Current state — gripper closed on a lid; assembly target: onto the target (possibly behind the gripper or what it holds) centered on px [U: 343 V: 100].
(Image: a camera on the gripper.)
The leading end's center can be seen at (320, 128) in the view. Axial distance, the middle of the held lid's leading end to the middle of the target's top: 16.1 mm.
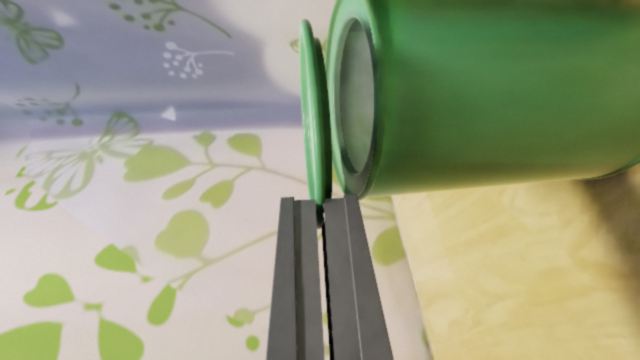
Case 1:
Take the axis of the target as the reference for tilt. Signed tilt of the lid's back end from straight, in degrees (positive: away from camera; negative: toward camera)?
+5°

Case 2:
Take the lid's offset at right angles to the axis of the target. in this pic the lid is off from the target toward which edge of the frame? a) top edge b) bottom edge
b

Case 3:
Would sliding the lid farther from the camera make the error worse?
No

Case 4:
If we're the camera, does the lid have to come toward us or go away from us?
away from us

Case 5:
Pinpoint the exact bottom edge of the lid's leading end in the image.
(325, 209)

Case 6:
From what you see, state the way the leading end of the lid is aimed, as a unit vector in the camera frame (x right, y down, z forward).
[0.99, -0.08, 0.08]

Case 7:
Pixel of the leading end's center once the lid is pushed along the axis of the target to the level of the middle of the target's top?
(355, 126)
